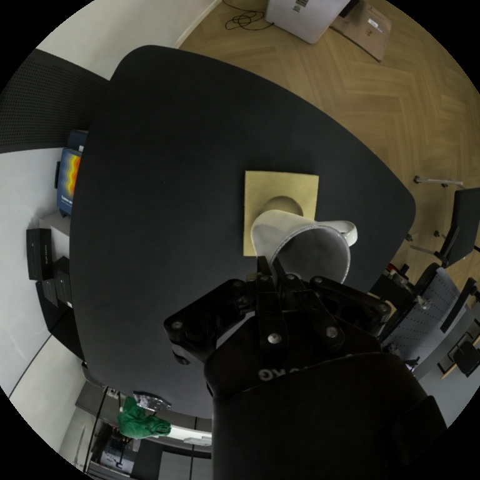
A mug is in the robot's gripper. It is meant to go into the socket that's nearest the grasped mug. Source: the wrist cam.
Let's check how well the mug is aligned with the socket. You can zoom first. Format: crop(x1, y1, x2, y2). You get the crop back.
crop(210, 170, 360, 320)
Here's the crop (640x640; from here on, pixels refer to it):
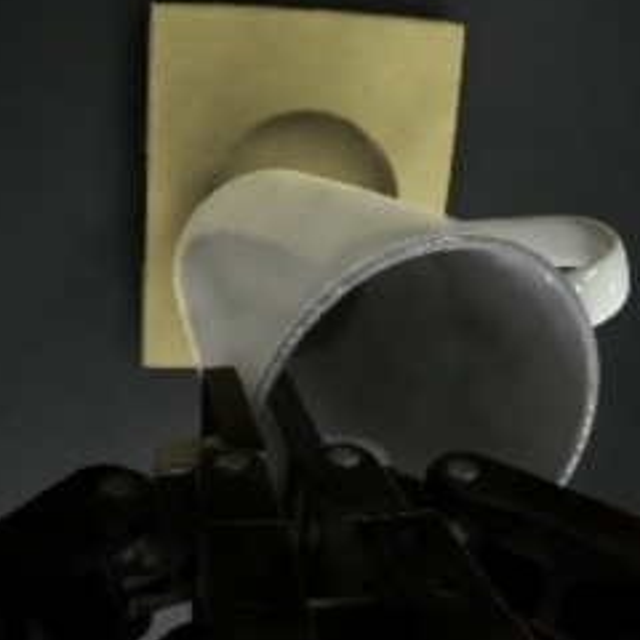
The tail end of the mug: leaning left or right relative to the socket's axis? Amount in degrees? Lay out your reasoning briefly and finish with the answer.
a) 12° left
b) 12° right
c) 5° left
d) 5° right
Leading end at [271, 267]
50 mm back along its center line: [317, 314]
If it were straight, that would be at [301, 327]
The difference has a component of 15.2 px right
At about 3.35 px/mm, that's 15.2 / 3.35 = 4.5 mm
Its tail end leans asin(4.5 / 50) = 5° that way, so its leading end points left
Answer: d
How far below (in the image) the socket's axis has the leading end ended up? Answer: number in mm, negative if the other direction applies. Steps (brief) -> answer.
Leading end at [271, 267], socket at [303, 209]
Gap along the axis ≈ 19.6 mm
Pushed straight in, it lands at [261, 248]
Its miss has a component of 39.2 px down in the image
Scale that way ≈ 2.62 px/mm
Offset = 39.2 / 2.62 = 15.0 mm
Answer: 15.0
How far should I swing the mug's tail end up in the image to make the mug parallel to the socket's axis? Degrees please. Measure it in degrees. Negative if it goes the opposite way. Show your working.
Leading end at [271, 267]
50 mm back along its center line: [317, 314]
If it were straight, that would be at [301, 327]
The difference has a component of 12.3 px up in the image
At about 3.19 px/mm, that's 12.3 / 3.19 = 3.9 mm
Its tail end leans asin(3.9 / 50) = 4° that way, so its leading end points down in the image
Answer: -4
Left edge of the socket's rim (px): [203, 209]
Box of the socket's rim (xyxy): [203, 110, 398, 301]
